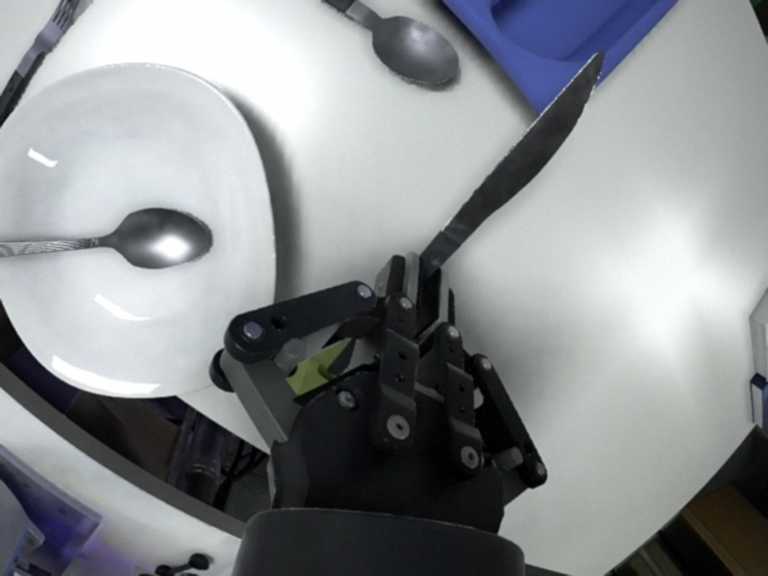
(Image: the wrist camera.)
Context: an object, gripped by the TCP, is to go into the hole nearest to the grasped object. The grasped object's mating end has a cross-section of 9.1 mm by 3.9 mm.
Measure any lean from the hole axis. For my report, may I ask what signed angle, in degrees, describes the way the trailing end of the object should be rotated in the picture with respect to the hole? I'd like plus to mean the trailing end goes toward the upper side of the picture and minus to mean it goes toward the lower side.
-13.5°

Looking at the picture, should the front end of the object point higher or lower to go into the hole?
higher

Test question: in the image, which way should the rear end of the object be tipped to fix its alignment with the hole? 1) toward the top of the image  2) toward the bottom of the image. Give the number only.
2

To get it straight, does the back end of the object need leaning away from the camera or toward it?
Away from the camera

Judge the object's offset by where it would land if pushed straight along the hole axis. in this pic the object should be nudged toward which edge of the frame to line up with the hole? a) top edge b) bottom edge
a

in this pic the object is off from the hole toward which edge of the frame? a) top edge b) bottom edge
b
